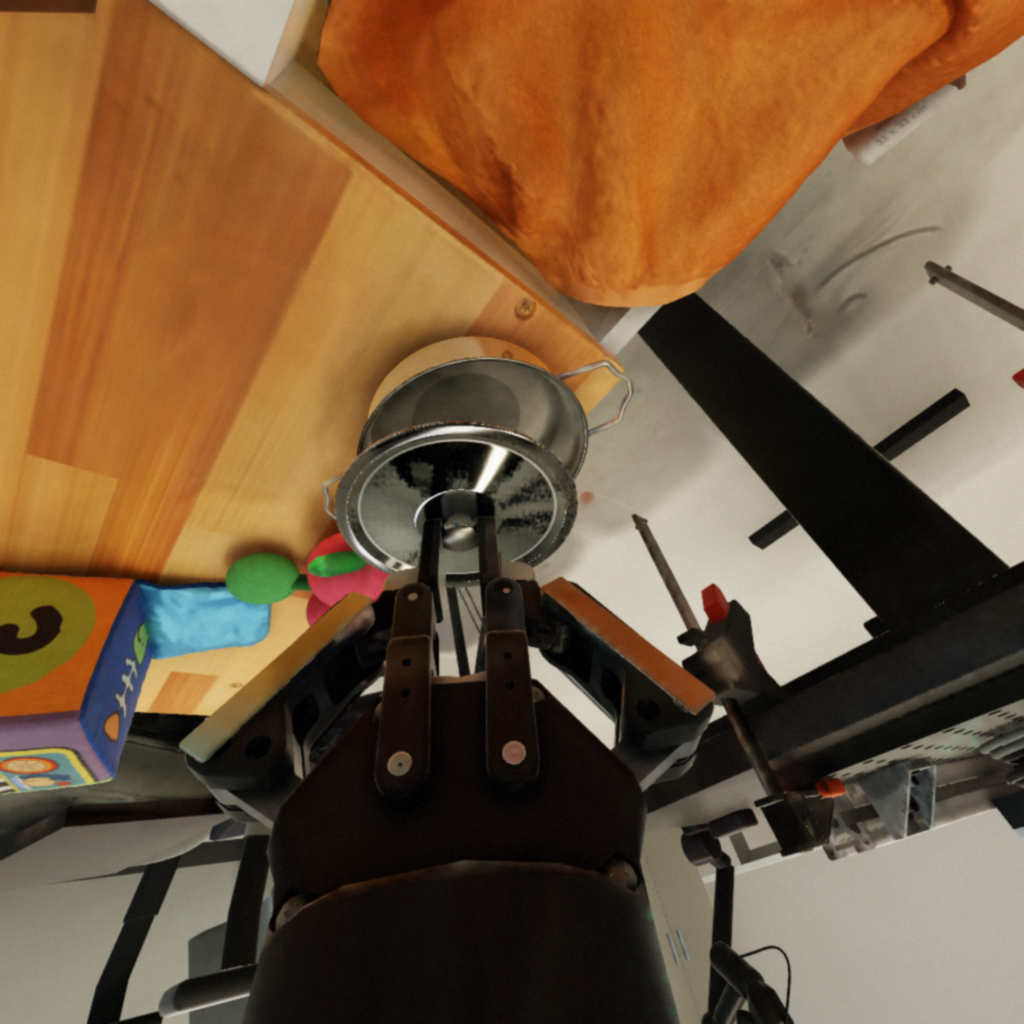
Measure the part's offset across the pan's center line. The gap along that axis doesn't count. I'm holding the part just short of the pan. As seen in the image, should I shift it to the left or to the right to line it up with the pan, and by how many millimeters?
To the right, 12.5 mm
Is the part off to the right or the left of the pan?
It's off to the left.
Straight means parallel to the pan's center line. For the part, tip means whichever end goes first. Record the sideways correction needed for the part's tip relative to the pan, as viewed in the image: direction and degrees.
Left, 7°
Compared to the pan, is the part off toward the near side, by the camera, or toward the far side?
Toward the far side, 9.7 mm.
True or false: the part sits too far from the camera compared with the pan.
True
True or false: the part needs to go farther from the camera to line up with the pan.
False
